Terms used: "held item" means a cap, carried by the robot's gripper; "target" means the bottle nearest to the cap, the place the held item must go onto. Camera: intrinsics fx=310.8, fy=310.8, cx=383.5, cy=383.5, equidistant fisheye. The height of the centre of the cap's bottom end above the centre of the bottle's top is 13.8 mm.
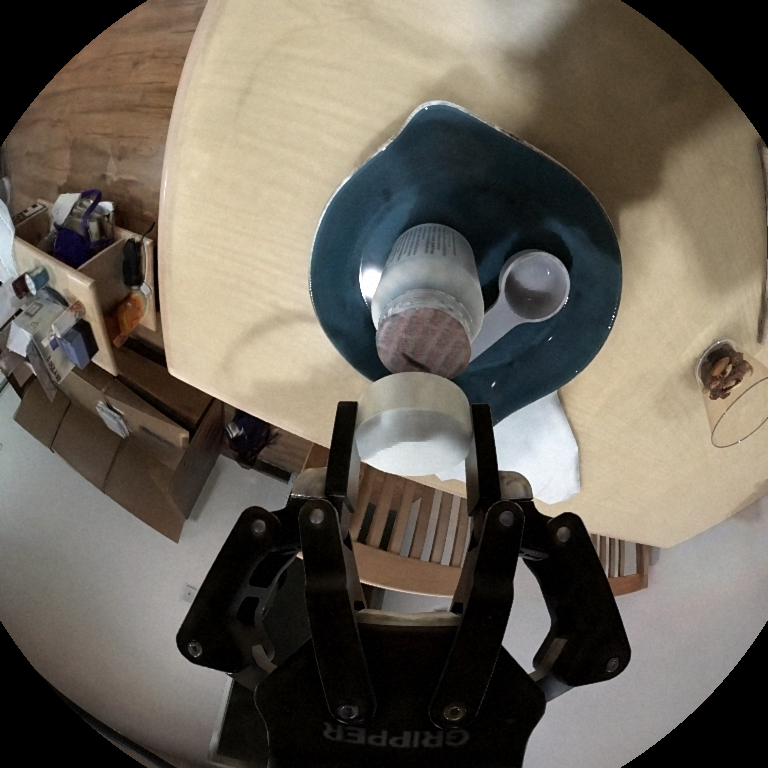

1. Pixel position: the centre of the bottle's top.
[423, 349]

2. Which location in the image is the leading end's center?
[413, 412]

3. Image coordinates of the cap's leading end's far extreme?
[409, 443]

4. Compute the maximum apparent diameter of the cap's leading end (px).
111

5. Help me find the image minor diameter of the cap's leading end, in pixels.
73

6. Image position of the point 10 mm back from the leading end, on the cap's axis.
[413, 433]

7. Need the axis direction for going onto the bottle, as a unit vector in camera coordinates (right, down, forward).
[0.17, -0.70, 0.69]

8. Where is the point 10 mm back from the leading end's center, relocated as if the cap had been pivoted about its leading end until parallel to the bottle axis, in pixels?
[410, 432]

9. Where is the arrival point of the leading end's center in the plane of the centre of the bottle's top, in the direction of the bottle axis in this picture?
[416, 387]

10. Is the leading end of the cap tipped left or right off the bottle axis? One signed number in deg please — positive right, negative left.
-6

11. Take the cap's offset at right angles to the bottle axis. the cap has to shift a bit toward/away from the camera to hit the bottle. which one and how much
toward, 21.2 mm

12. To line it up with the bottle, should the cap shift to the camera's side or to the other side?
the camera's side

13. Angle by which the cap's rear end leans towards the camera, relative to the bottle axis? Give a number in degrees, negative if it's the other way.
+1

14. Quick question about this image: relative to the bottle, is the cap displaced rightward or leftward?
It's displaced leftward.

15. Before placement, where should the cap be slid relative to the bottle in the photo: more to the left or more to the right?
It should be slid more to the right.
